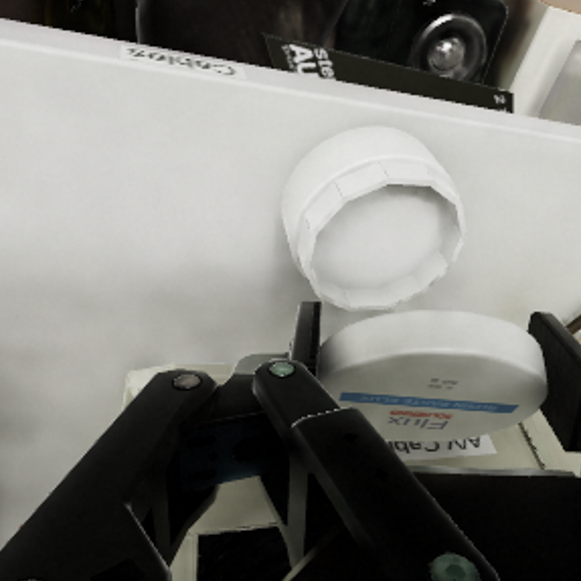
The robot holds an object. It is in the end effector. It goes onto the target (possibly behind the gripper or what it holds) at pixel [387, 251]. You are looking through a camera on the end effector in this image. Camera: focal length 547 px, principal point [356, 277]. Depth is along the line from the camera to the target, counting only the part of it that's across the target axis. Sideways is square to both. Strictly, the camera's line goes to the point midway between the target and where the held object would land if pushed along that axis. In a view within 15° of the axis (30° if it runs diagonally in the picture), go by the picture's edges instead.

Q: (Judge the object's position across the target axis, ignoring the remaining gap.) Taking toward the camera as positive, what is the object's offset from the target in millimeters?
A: -4.6 mm

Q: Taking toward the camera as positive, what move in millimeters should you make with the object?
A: 4.6 mm

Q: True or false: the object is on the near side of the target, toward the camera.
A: False

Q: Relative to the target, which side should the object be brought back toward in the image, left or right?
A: Right

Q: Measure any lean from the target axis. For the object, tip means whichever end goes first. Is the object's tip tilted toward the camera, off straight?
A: Yes.

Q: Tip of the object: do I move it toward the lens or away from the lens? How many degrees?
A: Away from the lens, 5°

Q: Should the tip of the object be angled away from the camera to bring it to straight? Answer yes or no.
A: yes

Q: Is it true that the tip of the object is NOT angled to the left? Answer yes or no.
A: yes

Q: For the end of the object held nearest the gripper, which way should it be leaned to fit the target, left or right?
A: right

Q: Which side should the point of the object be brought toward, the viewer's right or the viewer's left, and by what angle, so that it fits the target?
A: The viewer's left, 20°
